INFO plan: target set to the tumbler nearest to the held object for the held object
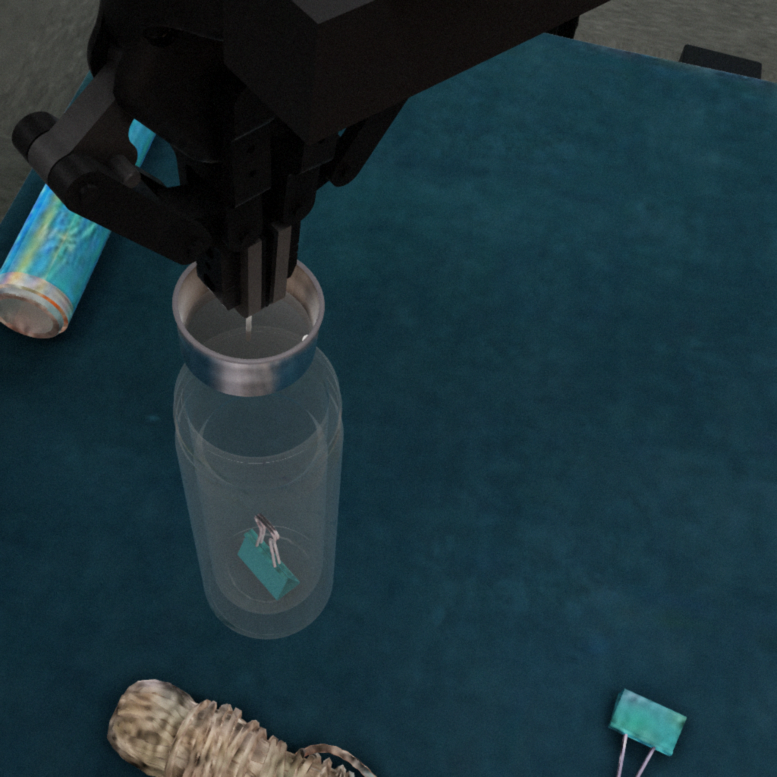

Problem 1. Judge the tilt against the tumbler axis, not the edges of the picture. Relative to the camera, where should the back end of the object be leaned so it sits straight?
Toward the camera
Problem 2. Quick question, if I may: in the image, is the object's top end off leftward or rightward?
It is off 3° rightward.
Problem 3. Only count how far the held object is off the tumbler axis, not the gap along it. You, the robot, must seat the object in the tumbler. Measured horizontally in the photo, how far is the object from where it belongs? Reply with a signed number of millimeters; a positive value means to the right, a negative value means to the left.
-2.0 mm
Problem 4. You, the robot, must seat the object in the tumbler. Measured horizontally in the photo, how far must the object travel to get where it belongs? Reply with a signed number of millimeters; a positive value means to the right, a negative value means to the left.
+2.0 mm
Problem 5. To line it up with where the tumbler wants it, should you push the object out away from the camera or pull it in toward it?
Pull in
